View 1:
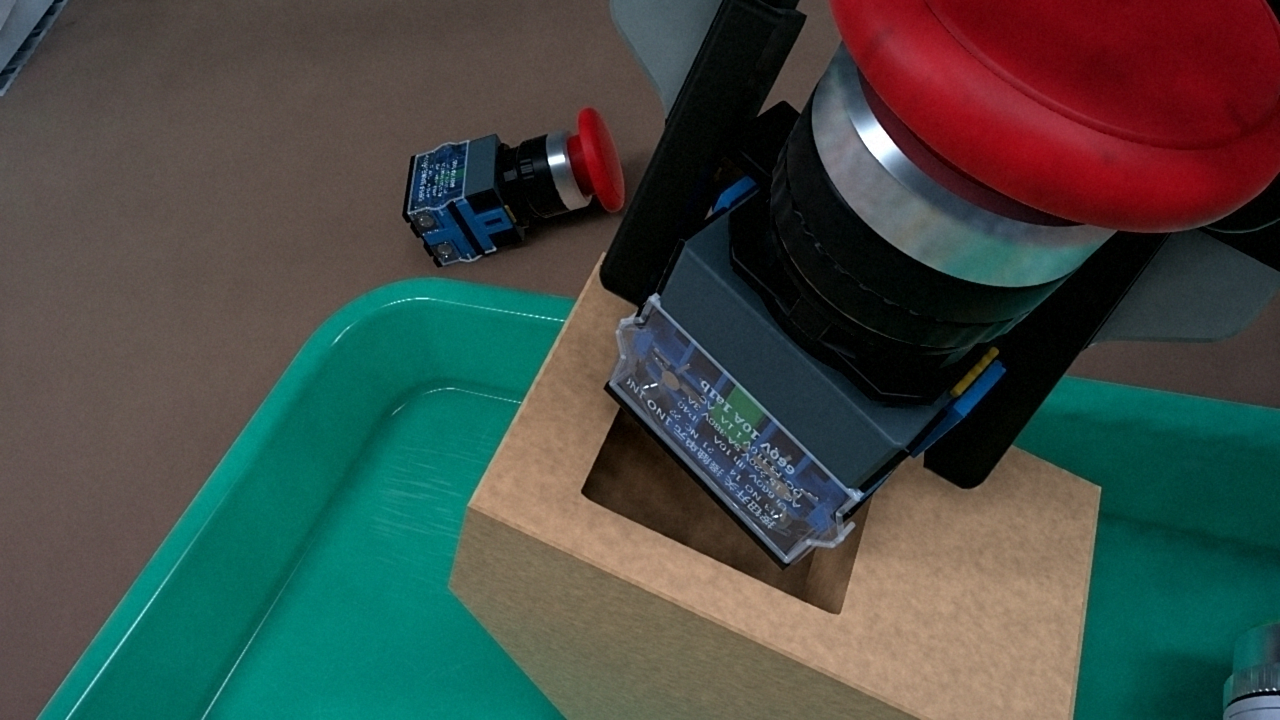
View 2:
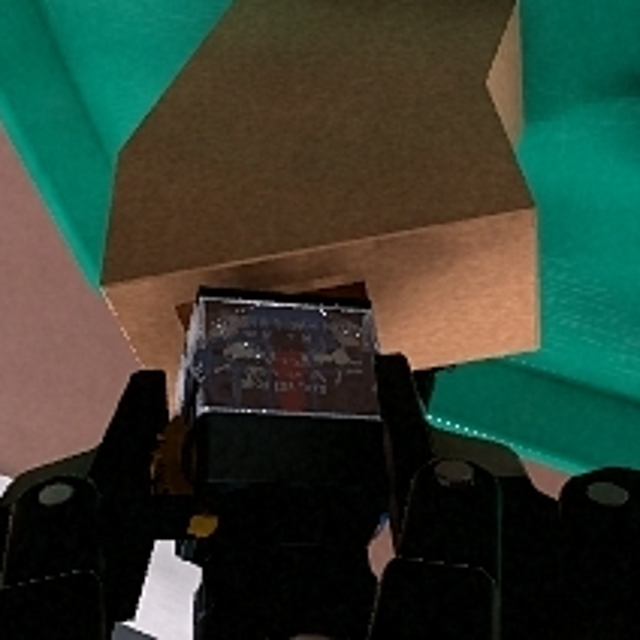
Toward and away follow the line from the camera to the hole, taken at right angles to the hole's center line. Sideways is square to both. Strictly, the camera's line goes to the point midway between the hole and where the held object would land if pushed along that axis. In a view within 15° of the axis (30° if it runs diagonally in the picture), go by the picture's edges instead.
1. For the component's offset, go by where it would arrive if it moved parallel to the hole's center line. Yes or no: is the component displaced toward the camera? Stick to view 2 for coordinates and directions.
Yes
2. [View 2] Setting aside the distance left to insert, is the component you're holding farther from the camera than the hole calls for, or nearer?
Nearer
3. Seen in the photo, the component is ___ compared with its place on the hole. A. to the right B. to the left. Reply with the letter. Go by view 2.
B
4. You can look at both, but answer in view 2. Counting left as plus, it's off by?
2.1 mm
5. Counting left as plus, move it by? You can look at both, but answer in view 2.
-2.1 mm
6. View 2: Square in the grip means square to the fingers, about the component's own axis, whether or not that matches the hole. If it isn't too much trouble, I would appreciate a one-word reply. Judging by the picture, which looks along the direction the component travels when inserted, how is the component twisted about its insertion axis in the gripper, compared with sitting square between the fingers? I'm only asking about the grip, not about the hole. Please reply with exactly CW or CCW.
CW
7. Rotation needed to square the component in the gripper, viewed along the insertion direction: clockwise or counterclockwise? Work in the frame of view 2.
Counterclockwise
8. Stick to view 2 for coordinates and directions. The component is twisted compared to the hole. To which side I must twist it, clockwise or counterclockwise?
Counterclockwise
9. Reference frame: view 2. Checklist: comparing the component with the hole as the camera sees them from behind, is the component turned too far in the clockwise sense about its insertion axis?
Yes
